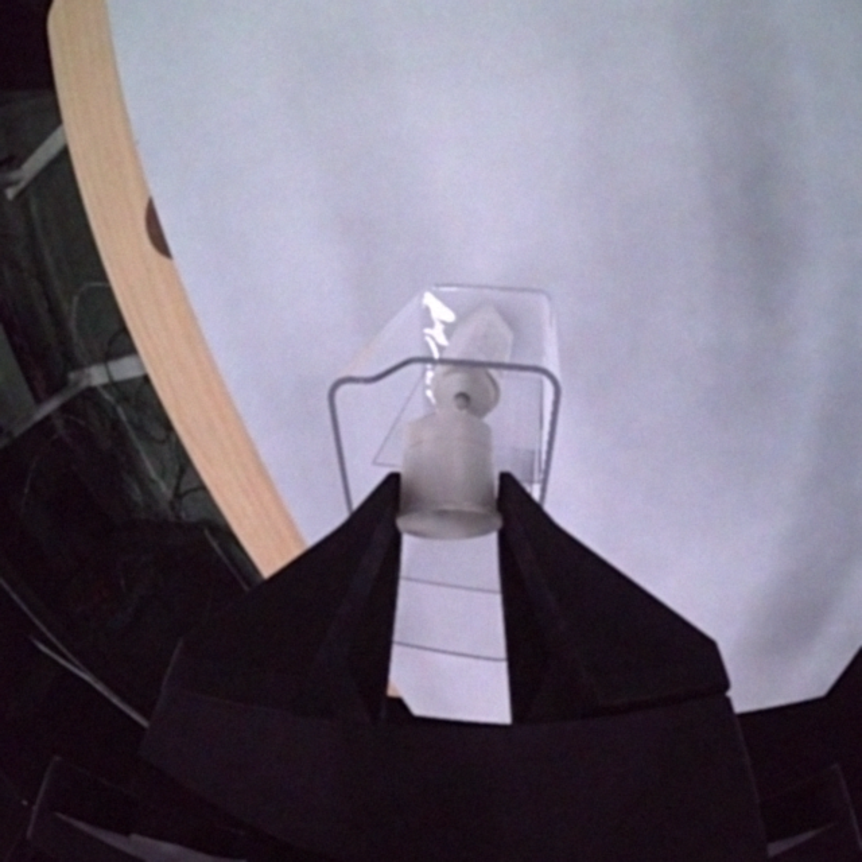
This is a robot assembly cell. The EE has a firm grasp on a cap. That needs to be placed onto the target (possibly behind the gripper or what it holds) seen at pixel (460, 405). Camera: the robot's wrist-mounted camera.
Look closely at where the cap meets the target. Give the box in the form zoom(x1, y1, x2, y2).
zoom(350, 320, 580, 550)
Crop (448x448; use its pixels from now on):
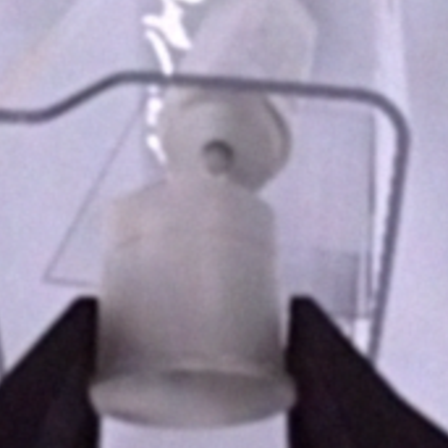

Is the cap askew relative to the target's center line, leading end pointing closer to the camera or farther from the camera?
closer

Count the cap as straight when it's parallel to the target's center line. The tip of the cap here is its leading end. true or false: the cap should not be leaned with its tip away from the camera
false

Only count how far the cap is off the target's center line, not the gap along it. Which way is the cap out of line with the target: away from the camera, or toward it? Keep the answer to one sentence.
It is out of line toward the camera.

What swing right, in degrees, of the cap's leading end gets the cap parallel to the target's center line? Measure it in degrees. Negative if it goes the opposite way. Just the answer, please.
+17.5

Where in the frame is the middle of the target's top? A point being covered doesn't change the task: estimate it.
[213, 166]

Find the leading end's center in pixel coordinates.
[190, 220]

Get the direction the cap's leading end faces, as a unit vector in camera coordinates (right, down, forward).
[0.02, -0.87, 0.49]

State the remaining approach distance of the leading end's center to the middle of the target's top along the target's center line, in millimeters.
21 mm

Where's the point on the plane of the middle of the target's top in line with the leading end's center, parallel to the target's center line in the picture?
[216, 148]

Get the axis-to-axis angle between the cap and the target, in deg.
30.2
